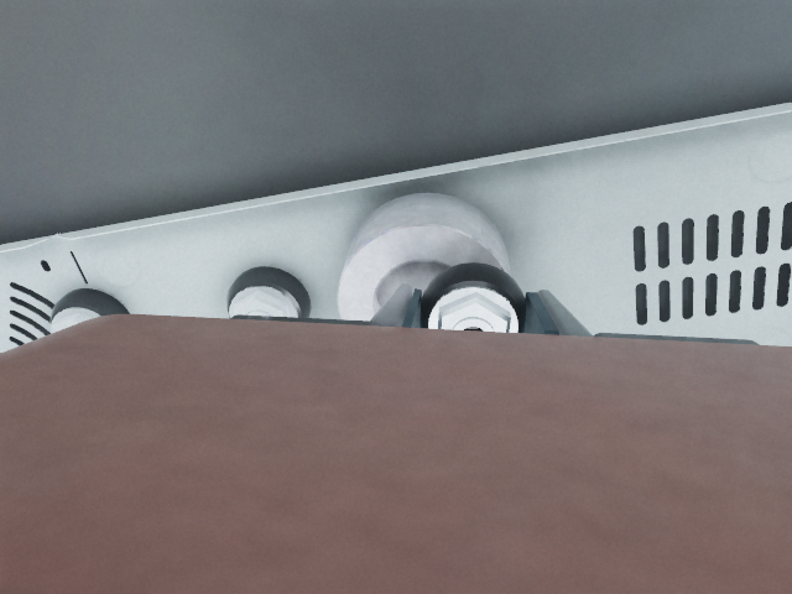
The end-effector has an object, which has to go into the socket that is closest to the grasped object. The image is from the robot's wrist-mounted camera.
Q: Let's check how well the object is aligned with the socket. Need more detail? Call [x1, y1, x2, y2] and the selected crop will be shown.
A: [280, 60, 640, 420]
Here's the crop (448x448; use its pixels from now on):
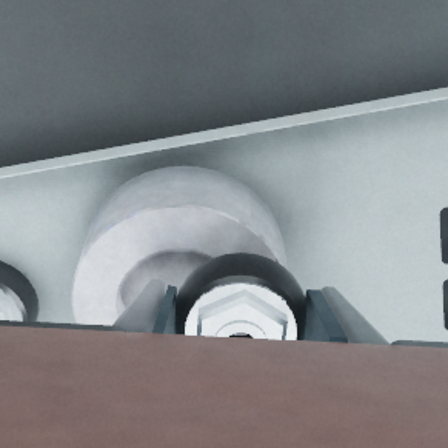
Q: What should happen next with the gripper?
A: Swing the object's tail end 3° further from the camera, pivoting on its leading end. Move the object 14 mm to the left and 7 mm further from the camera. Then push it straight in.
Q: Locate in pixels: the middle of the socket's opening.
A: [180, 306]
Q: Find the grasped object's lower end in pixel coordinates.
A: [240, 313]
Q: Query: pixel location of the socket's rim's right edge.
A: [245, 308]
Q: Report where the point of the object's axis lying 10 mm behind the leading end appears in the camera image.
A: [240, 334]
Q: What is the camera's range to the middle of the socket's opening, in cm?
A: 20.1 cm
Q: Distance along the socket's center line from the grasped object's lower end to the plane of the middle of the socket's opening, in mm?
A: 14 mm
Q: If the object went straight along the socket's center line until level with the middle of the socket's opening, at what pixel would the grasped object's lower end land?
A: [238, 282]
